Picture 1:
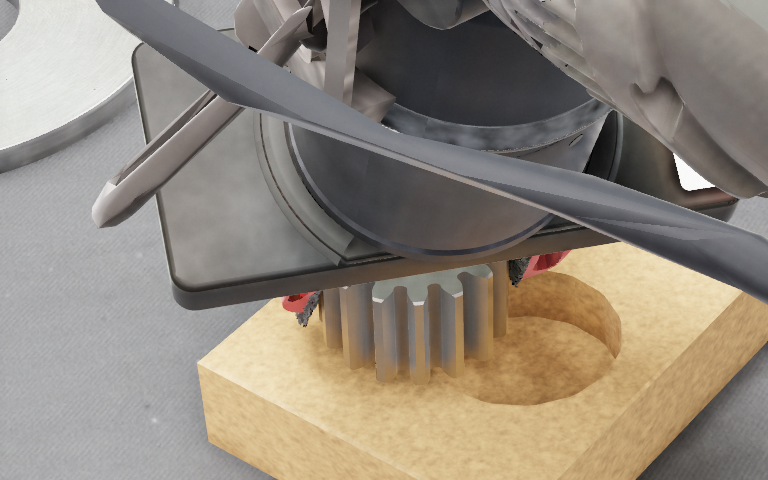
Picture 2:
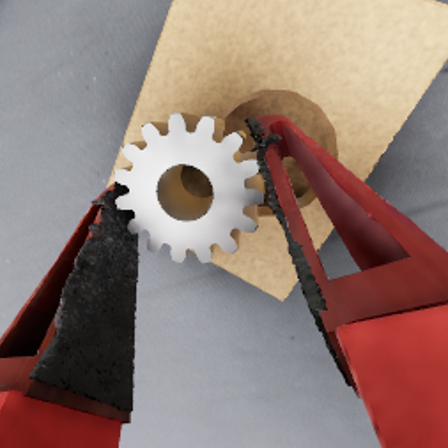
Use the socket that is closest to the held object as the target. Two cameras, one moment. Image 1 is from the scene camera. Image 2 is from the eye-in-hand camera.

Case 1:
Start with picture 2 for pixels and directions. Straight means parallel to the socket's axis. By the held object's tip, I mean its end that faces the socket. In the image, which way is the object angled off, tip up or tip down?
Tip up

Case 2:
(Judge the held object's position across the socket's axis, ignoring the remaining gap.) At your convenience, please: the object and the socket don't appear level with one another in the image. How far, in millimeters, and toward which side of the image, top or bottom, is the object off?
Toward the bottom, 7 mm

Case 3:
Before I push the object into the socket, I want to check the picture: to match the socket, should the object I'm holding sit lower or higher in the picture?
higher

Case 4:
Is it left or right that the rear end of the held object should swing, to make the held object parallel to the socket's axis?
left
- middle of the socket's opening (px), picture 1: (520, 334)
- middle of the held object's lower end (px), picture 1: (414, 318)
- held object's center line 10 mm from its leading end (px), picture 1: (413, 286)
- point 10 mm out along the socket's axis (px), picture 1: (519, 301)
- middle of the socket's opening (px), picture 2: (267, 155)
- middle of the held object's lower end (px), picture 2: (201, 176)
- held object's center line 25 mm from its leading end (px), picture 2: (184, 193)
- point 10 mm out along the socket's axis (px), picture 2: (267, 157)
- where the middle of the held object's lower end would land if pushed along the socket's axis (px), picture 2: (206, 174)
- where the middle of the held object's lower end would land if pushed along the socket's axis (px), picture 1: (416, 344)
